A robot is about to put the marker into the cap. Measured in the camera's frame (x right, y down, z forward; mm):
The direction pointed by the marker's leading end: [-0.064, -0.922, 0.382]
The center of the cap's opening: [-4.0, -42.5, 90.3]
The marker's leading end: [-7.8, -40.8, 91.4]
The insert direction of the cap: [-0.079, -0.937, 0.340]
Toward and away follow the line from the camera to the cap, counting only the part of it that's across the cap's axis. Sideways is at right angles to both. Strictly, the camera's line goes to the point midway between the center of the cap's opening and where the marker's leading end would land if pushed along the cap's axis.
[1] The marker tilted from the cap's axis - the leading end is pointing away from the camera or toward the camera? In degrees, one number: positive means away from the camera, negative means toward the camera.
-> 3
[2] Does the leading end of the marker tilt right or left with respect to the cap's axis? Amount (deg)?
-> Right, 1°
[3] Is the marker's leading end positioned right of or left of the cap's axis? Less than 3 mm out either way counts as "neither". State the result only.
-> Left
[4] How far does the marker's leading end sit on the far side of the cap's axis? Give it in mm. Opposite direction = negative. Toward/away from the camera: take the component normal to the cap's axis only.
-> 1.6
